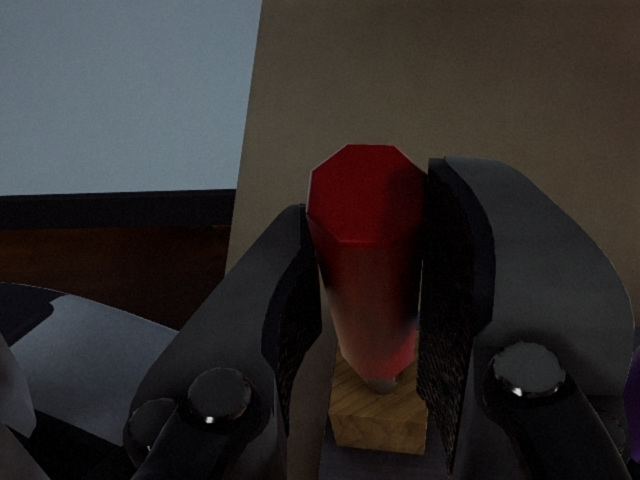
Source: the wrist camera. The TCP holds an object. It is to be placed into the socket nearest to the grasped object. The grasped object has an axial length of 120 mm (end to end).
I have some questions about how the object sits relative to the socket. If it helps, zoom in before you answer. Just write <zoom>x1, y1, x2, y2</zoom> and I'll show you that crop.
<zoom>330, 300, 470, 440</zoom>
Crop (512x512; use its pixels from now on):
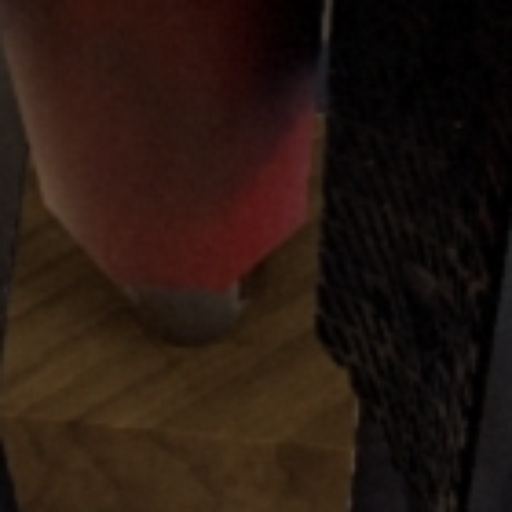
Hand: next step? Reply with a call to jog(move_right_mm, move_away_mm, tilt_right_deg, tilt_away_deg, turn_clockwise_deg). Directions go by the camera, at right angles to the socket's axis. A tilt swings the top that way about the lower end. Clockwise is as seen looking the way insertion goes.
jog(0.2, 3.8, 0, 8, 0)
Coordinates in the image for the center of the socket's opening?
x=187, y=262
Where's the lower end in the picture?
x=188, y=300
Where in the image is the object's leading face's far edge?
x=184, y=251
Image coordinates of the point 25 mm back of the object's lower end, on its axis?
x=181, y=221
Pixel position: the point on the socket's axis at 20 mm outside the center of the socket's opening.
x=181, y=165
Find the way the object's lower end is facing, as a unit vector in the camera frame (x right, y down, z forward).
[0.10, 0.43, 0.90]
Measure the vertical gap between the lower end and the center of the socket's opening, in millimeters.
1.1 mm
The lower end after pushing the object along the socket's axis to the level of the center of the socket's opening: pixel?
x=188, y=305
